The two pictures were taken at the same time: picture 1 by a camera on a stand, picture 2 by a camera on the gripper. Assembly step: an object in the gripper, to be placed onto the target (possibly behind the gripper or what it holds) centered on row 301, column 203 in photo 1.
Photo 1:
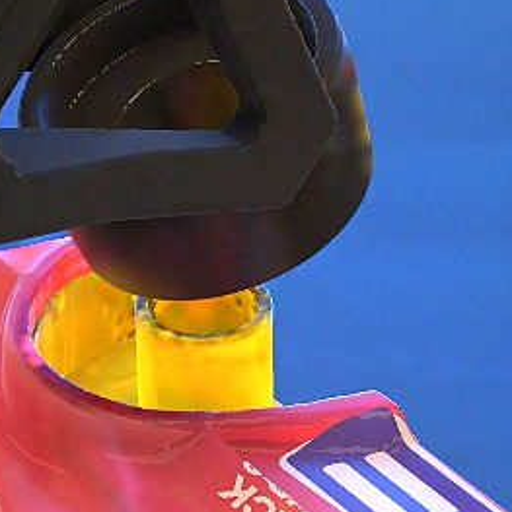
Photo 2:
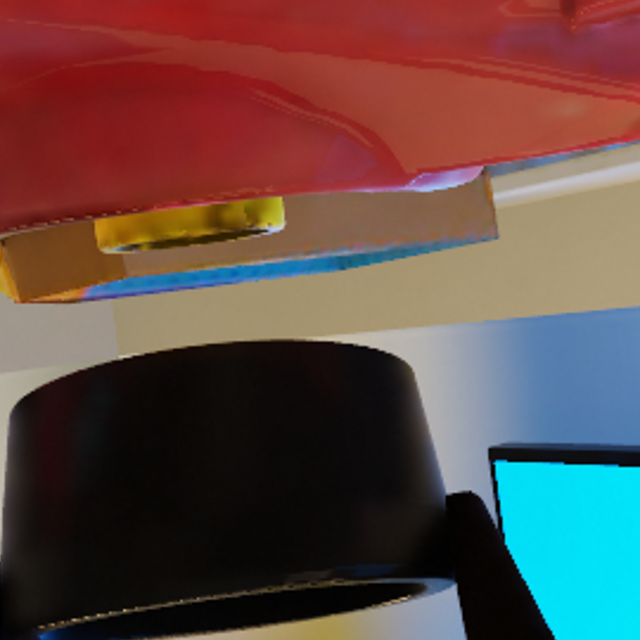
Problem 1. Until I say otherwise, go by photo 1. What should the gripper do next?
Swing the object's tail end 16 degrees to the right and 9 degrees away from the viewer, pivoting on its leading end. Shift the object 3.1 mm to the left and 1.5 mm toward the viewer. Then push it straight on.
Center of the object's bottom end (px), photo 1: (223, 192)
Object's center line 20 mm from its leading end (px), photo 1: (181, 88)
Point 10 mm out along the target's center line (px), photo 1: (202, 244)
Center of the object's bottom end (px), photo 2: (216, 401)
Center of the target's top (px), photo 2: (193, 240)
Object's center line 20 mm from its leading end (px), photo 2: (235, 586)
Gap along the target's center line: 17.7 mm
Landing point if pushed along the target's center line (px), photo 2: (194, 242)
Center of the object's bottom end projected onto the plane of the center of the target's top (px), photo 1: (225, 295)
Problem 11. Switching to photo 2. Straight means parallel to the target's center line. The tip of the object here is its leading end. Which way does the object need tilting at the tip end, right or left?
Left
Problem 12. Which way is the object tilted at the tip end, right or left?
Right
